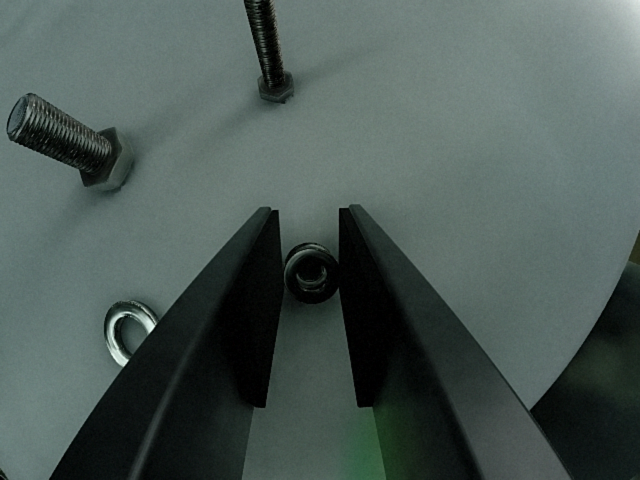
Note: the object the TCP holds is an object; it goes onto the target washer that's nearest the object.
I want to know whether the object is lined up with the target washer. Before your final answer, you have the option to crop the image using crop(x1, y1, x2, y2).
crop(280, 220, 380, 320)
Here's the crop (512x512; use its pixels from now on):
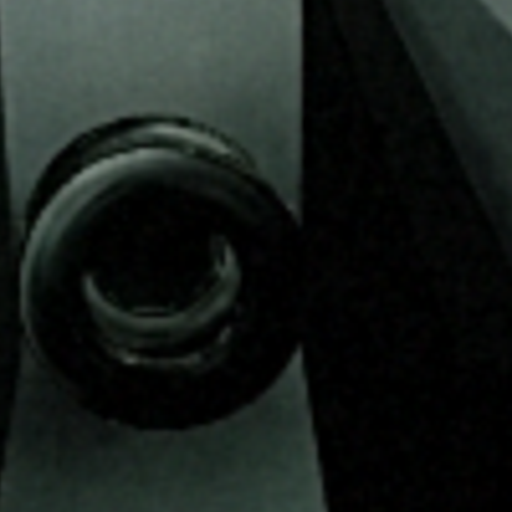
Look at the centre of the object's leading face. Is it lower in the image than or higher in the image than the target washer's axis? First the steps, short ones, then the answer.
Leading end at (163, 283), target washer at (153, 244)
Gap along the axis ≈ 12.2 mm
Pushed straight on, it lands at (164, 274)
Its miss has a component of 30.6 px down in the image
Scale that way ≈ 13.21 px/mm
Offset = 30.6 / 13.21 = 2.3 mm
So: lower
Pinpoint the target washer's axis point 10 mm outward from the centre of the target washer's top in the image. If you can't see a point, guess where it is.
(151, 248)
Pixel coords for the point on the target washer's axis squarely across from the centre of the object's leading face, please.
(150, 249)
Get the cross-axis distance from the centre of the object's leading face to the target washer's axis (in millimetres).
2.5
